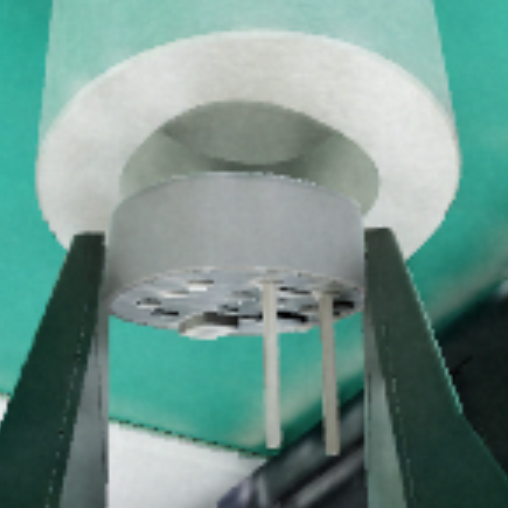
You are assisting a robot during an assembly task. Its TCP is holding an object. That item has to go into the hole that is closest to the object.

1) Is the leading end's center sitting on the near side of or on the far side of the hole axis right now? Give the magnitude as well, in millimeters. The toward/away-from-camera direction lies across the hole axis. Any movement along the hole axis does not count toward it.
3 mm to the near side
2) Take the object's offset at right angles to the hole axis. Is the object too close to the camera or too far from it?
Too close
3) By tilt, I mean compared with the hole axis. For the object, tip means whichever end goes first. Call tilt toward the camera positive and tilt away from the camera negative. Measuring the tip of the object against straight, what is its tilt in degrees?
+21°
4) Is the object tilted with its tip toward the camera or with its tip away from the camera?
It's tilted 21° with its tip toward the camera.
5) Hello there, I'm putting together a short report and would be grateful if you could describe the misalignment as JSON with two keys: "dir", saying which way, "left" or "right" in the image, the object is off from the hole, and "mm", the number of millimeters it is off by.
{"dir": "left", "mm": 2}
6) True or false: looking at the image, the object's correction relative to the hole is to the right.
True
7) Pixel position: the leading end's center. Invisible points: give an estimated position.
[237, 208]
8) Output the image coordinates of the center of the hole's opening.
[251, 187]
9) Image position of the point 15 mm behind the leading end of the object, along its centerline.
[240, 349]
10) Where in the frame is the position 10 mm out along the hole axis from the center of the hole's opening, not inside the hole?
[254, 259]
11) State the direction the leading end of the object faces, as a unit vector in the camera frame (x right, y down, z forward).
[-0.06, -0.88, 0.48]
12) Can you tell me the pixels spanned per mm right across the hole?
9.0
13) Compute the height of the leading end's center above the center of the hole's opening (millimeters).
5
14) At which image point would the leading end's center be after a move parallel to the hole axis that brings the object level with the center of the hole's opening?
[236, 172]
